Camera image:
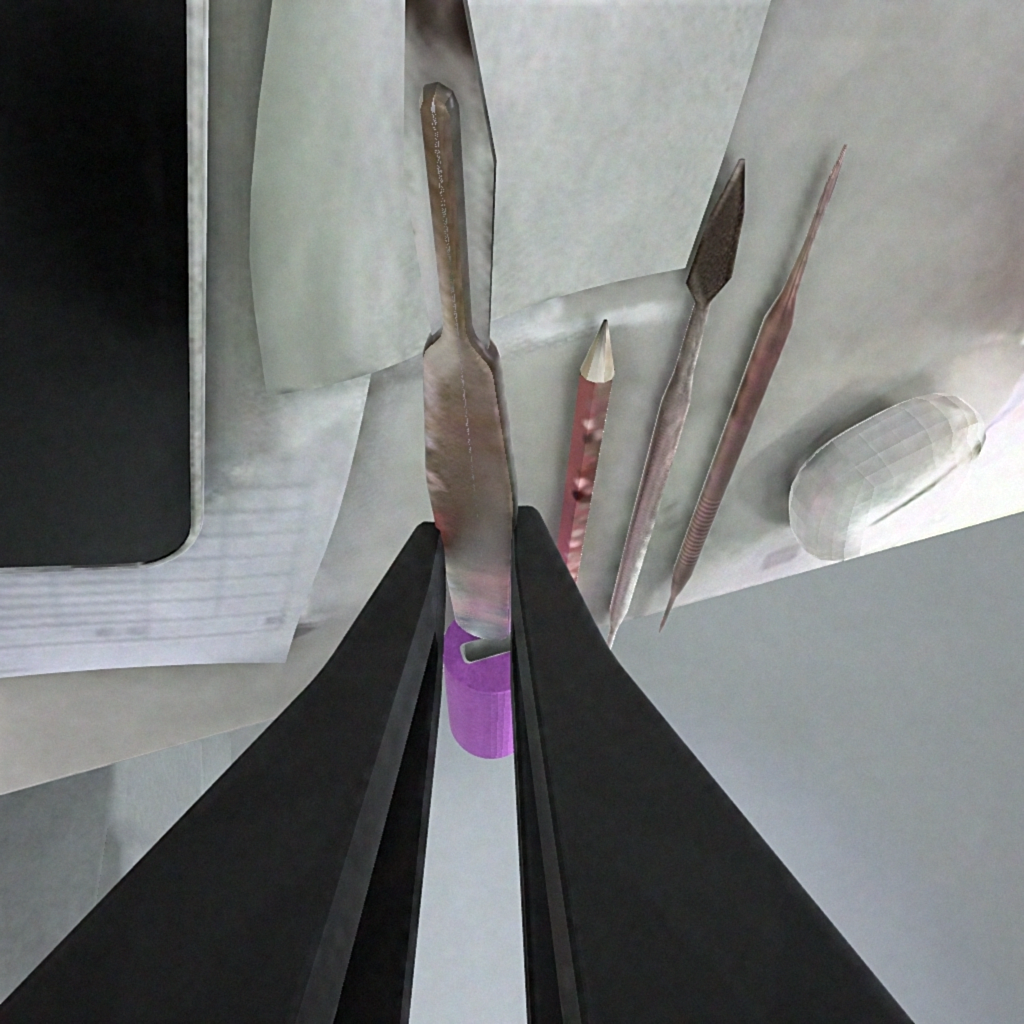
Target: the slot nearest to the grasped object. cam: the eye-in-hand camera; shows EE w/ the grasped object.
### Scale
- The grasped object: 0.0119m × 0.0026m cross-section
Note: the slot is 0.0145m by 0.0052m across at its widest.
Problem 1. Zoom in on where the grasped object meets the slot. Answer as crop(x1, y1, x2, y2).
crop(330, 470, 610, 750)
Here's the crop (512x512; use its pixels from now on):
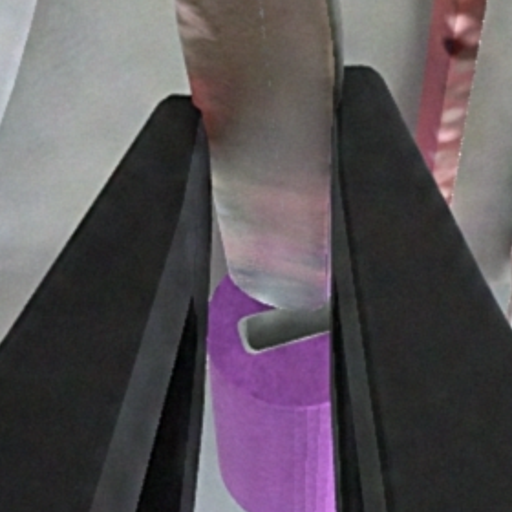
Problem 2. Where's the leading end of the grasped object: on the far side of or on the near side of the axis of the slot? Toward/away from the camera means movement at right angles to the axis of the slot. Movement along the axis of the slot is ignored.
near side
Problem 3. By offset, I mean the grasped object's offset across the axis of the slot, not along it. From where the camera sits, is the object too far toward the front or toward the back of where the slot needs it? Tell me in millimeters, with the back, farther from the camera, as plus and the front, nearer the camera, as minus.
-4.1 mm
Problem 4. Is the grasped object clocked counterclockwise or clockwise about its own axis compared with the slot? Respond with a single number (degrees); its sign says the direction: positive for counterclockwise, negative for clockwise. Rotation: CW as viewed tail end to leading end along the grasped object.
-34
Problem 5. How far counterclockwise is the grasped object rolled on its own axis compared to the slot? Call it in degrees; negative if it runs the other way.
-34
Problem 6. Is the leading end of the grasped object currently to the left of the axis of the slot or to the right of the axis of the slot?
left
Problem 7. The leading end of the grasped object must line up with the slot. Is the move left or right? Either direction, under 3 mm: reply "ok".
ok
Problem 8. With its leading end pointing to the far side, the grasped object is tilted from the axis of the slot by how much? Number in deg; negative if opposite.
+18
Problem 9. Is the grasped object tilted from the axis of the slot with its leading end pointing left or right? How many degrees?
right, 1 degree
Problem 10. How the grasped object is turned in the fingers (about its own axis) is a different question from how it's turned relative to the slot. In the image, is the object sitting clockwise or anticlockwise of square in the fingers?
clockwise
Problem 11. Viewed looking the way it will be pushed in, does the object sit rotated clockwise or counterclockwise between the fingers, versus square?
clockwise
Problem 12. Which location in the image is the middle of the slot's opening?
[297, 321]
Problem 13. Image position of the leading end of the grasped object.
[281, 299]
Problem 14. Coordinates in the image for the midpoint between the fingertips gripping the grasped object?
[271, 132]
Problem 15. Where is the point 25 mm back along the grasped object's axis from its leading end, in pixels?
[277, 248]
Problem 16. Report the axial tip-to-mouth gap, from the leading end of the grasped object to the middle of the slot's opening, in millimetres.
12.9 mm
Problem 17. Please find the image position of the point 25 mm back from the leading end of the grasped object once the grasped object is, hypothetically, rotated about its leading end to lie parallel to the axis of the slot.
[280, 180]
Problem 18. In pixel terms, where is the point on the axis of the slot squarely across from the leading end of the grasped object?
[298, 270]
